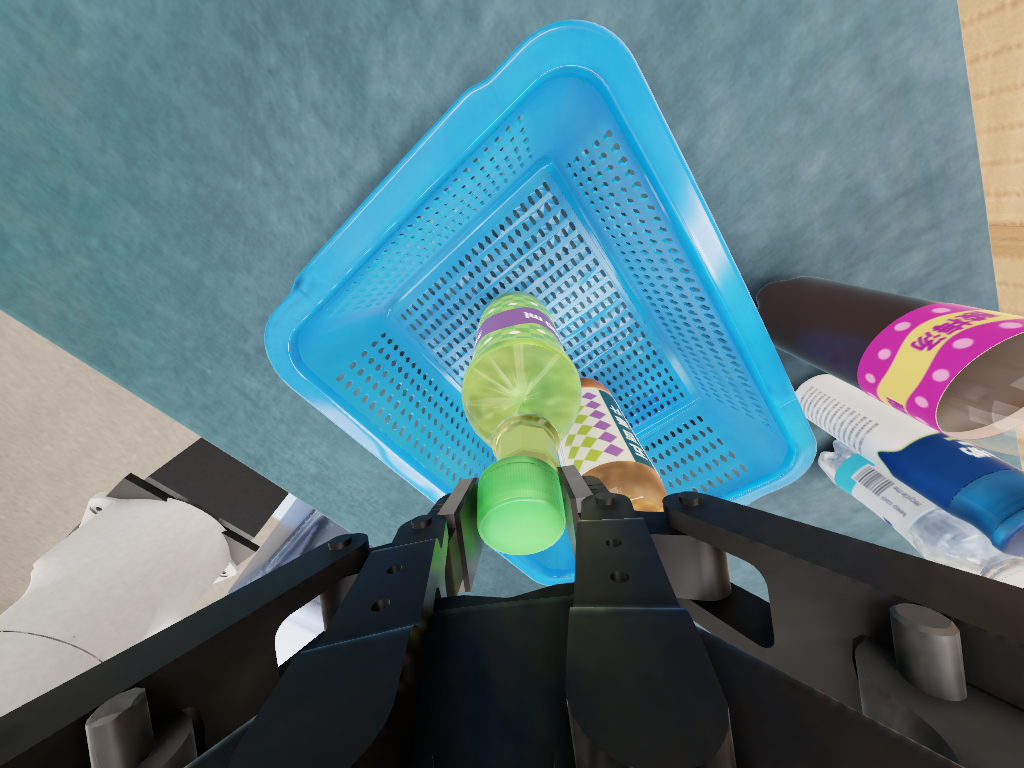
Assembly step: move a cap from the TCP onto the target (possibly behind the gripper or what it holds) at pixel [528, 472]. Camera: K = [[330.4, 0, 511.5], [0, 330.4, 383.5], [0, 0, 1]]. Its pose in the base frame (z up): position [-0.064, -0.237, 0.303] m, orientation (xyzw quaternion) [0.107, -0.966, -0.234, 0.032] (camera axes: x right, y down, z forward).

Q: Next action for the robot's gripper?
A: Shift the cap 4 mm right. Then push it straight on.
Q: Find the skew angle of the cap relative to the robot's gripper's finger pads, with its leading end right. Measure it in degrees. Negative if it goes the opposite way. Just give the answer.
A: 0.2
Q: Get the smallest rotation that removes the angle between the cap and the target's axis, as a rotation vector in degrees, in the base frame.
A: [1, 1, 0]
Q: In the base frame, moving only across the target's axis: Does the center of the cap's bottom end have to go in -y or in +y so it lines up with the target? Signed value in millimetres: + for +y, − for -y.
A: -2
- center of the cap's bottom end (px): (519, 486)
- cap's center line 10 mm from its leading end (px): (520, 508)
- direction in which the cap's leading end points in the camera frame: [-0.03, -0.47, 0.88]
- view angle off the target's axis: 42.5°
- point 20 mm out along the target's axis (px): (531, 513)
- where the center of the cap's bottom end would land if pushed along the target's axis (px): (518, 474)
